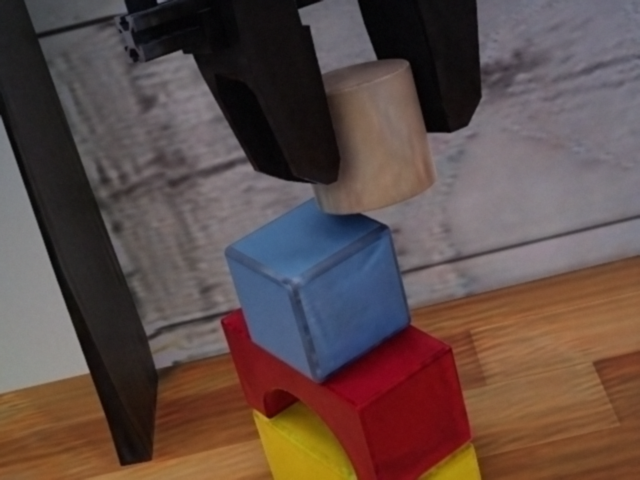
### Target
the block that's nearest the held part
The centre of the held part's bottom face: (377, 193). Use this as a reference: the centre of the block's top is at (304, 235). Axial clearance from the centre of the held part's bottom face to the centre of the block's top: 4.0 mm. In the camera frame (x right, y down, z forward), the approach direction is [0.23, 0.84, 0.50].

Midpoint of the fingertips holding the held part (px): (375, 154)
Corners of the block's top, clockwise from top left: (220, 247), (318, 191), (391, 223), (289, 285)
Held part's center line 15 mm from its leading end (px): (361, 133)
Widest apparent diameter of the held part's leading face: 123 px
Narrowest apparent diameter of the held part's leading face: 32 px
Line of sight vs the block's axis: 61°
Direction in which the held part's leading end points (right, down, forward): [0.25, 0.92, 0.28]
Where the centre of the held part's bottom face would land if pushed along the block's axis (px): (380, 207)
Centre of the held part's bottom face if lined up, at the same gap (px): (300, 221)
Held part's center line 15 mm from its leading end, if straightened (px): (364, 137)

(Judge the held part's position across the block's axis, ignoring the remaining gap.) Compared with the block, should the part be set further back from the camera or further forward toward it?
Further forward

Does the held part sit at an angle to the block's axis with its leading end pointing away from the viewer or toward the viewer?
Toward
